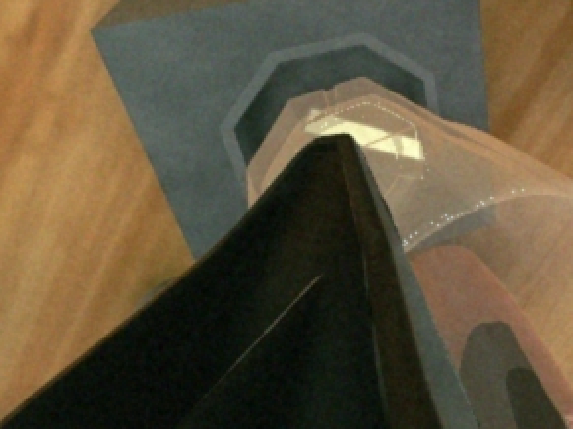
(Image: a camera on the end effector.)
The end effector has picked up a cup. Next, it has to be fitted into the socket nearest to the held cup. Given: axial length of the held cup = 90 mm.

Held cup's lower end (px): (345, 164)
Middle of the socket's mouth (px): (340, 136)
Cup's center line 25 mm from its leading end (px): (369, 201)
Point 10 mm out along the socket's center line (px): (344, 151)
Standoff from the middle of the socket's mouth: 10.8 mm
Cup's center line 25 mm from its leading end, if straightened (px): (356, 211)
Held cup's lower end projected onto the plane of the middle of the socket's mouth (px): (341, 147)
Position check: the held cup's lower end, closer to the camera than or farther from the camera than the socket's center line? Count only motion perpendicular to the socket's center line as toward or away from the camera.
Farther
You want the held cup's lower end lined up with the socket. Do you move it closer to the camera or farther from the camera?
Closer
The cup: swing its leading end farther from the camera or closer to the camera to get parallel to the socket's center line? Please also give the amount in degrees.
4° closer
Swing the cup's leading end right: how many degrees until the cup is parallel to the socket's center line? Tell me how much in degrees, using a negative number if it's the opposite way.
11
